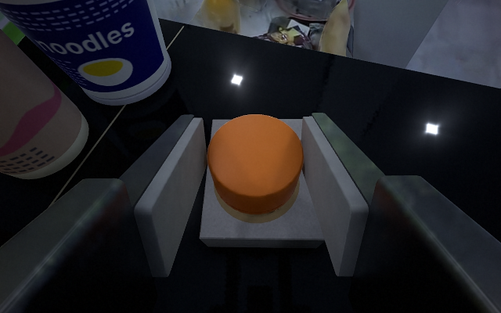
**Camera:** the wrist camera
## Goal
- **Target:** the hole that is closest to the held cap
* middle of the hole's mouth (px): (256, 180)
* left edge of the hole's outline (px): (220, 181)
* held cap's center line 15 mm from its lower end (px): (255, 154)
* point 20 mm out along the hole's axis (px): (255, 162)
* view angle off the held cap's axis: 25 degrees
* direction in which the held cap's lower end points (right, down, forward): [0.02, 0.48, 0.87]
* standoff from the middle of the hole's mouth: 31.8 mm
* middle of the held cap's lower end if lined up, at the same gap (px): (255, 149)
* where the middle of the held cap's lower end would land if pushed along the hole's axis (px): (256, 200)
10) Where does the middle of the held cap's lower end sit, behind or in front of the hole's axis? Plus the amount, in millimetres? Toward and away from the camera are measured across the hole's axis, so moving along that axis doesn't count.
in front, 10.7 mm
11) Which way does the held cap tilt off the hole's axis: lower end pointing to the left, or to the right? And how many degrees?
left, 1 degree
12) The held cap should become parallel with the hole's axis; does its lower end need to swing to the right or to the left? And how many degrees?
right, 1 degree
